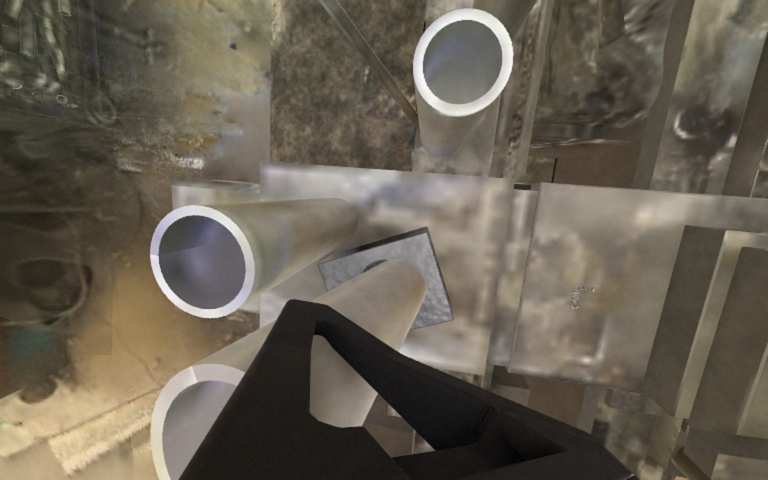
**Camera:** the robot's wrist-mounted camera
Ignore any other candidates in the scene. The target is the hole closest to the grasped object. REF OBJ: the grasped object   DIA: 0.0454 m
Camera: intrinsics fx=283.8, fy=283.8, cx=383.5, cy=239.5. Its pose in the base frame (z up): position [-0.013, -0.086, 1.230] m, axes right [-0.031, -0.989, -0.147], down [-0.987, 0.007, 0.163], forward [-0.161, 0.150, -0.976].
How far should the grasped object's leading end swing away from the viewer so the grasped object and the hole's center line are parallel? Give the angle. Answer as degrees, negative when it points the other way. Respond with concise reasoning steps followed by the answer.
Leading end at [396, 287]
50 mm back along its center line: [378, 307]
If it were straight, that would be at [388, 314]
The difference has a component of 3.0 px toward the viewer
At about 1.52 px/mm, that's 3.0 / 1.52 = 2.0 mm
Its back end leans asin(2.0 / 50) = 2° that way, so its leading end points away from the viewer
Final answer: -2

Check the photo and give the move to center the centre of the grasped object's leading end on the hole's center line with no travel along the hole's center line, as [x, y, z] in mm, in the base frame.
[-3.6, 11.1, 0.0]

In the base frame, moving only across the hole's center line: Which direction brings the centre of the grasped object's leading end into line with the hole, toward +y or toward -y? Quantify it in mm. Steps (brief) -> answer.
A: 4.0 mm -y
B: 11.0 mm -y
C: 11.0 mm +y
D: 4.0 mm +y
Move to the right ≈ -9.0 mm, along [-0.36, -0.93, 0.00]
Move away from the viewer ≈ 7.4 mm, along [-0.93, 0.36, 0.00]
y: -9.0 × -0.93 + 7.4 × 0.36 = 11.0 mm
Final answer: C

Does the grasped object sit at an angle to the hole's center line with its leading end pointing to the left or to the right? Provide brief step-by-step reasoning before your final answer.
Leading end at [396, 287]
50 mm back along its center line: [378, 307]
If it were straight, that would be at [388, 314]
The difference has a component of 12.3 px to the left
At about 1.64 px/mm, that's 12.3 / 1.64 = 7.5 mm
Its back end leans asin(7.5 / 50) = 9° that way, so its leading end points to the right
Final answer: Right

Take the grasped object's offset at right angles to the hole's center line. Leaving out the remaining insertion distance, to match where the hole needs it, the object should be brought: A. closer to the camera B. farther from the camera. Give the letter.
B

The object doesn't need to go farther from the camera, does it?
Yes, it does.

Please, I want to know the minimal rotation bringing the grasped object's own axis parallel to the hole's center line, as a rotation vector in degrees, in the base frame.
[7, -5, 0]

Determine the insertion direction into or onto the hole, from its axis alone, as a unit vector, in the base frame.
[0.00, 0.00, -1.00]

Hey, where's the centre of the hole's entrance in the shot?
[385, 286]

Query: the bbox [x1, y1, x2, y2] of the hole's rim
[358, 259, 413, 312]

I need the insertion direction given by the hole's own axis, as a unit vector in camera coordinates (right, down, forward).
[0.15, -0.16, 0.98]

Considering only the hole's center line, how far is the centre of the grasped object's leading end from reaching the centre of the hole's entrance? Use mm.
13.4 mm

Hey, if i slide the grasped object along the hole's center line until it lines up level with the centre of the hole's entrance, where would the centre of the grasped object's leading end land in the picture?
[398, 282]
